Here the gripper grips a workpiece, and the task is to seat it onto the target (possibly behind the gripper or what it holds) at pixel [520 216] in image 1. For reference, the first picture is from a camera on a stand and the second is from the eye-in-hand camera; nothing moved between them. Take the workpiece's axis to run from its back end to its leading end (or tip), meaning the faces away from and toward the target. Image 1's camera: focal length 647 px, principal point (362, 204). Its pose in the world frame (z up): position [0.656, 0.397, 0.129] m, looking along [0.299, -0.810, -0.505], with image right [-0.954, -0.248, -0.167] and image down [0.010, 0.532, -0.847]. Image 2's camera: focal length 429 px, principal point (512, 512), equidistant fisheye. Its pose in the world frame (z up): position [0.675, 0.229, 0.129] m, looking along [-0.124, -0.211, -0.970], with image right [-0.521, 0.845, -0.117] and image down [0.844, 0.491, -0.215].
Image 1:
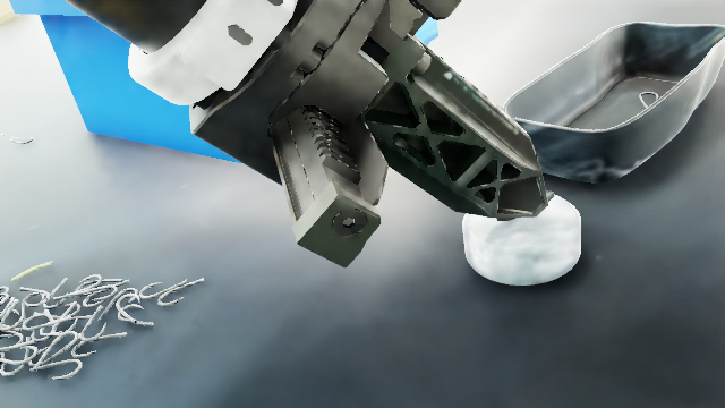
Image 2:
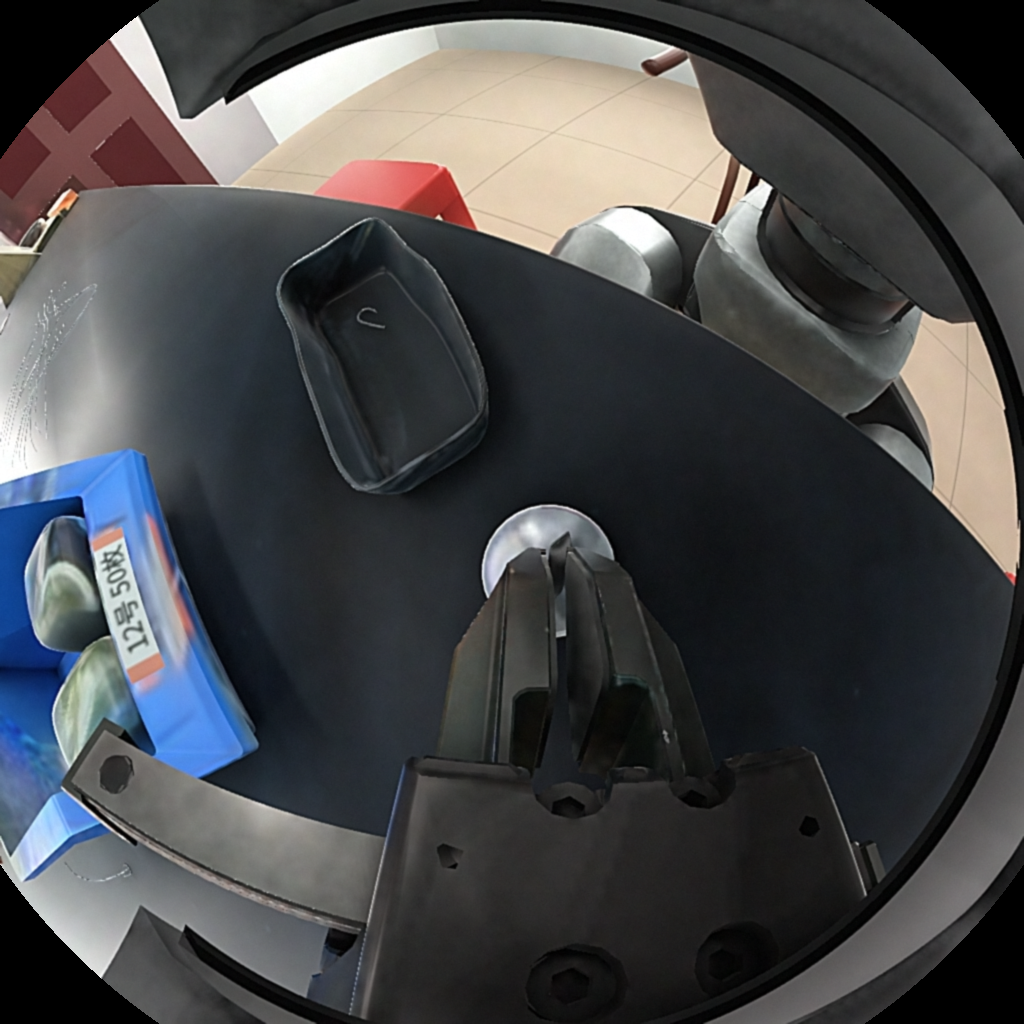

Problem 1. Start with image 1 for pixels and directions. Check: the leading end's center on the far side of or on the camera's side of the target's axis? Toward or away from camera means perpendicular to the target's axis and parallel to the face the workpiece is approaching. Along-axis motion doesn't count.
Camera's side
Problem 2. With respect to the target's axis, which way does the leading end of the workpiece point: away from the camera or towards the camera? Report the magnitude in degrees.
Away, 14 degrees
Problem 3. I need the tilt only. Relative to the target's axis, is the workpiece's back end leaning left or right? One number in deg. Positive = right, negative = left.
-15
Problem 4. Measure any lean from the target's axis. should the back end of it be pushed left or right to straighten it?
right
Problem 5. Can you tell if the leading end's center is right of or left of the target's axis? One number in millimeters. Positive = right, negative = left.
+1.7
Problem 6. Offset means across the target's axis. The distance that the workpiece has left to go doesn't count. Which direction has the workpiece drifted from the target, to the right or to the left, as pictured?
It has drifted to the right.
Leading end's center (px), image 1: (525, 207)
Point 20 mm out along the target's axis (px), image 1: (517, 161)
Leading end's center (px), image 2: (557, 566)
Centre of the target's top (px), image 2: (548, 570)
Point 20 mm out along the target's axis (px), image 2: (545, 562)
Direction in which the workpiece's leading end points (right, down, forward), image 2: [0.02, -0.13, 0.99]
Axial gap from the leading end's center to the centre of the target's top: 4.6 mm
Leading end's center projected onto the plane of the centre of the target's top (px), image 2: (557, 567)
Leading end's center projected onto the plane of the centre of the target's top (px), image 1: (525, 219)
